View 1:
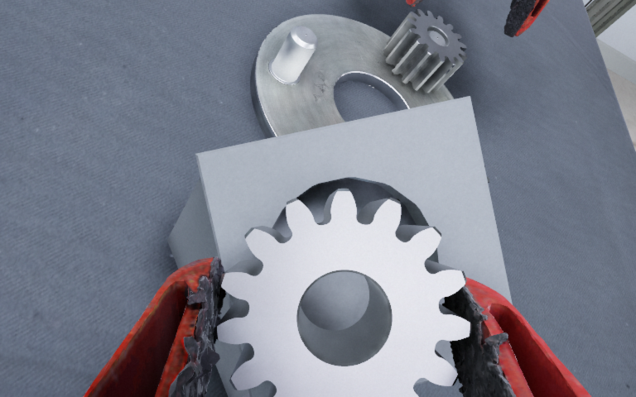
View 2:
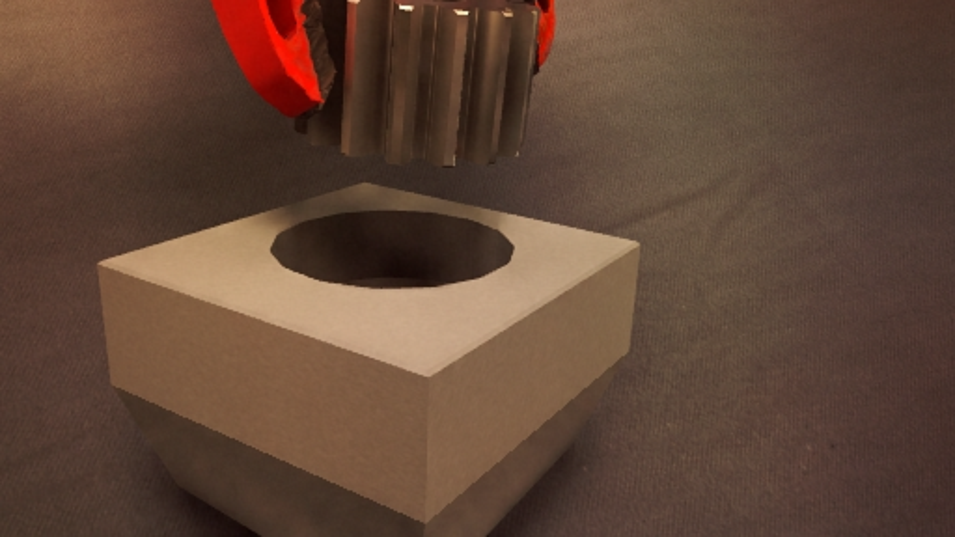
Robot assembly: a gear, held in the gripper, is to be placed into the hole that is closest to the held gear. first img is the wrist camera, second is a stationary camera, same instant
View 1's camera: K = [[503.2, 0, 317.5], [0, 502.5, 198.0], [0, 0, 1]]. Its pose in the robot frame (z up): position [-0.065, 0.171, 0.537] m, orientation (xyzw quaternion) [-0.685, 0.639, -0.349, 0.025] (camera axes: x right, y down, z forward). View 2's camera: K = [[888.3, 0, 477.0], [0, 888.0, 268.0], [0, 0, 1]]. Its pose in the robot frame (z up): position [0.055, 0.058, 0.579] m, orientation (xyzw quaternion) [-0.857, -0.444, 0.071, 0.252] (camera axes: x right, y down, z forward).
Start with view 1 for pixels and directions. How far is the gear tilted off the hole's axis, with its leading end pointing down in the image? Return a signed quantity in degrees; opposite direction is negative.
4
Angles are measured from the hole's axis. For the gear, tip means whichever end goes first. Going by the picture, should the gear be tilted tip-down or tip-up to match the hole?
tip-up
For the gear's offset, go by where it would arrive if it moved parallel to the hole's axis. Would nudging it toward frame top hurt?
No
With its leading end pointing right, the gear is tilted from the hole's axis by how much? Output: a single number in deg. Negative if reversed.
1
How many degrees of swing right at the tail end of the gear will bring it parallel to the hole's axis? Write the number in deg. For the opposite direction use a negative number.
1
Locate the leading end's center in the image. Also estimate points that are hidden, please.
[334, 294]
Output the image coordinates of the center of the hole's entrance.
[351, 266]
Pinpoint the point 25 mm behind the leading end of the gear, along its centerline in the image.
[344, 317]
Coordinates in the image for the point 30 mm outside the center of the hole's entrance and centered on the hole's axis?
[371, 292]
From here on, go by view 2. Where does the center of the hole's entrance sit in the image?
[393, 244]
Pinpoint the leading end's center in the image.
[410, 135]
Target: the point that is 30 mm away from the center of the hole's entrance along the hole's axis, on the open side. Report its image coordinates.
[395, 82]
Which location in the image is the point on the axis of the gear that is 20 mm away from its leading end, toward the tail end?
[418, 25]
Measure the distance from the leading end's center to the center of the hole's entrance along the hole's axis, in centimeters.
1.9 cm
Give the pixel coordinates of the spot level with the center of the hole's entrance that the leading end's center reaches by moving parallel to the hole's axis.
[409, 234]
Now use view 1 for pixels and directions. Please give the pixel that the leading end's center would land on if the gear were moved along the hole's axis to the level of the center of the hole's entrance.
[327, 277]
